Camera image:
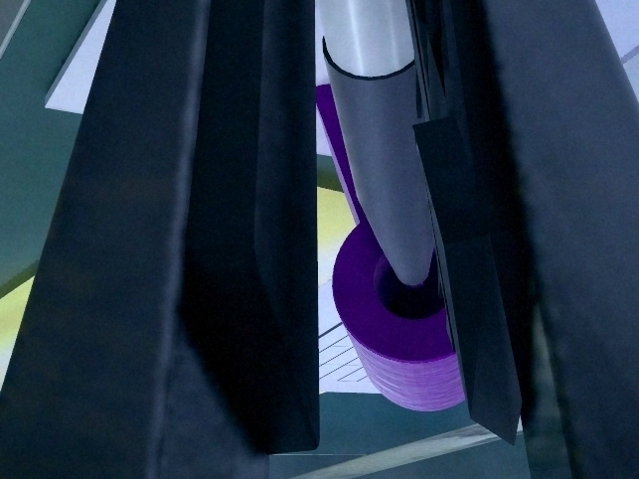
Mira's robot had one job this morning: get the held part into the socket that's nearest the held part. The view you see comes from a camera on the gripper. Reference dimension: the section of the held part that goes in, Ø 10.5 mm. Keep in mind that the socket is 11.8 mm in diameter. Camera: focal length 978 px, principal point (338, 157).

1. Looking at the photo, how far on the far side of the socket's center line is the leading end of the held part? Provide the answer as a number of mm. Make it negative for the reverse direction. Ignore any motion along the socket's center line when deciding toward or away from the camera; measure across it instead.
0.2
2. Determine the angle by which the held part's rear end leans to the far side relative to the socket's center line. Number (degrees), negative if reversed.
11
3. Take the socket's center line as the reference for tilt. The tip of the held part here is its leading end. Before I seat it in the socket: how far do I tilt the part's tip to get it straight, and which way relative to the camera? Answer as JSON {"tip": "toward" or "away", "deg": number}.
{"tip": "away", "deg": 11}
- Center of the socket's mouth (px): (414, 278)
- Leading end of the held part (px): (412, 271)
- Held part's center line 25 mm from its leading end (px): (396, 172)
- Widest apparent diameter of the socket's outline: 83 px
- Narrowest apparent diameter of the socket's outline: 79 px
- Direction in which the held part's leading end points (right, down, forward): [0.14, 0.57, 0.81]
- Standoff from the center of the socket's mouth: 2.7 mm
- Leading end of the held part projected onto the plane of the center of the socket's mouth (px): (413, 277)
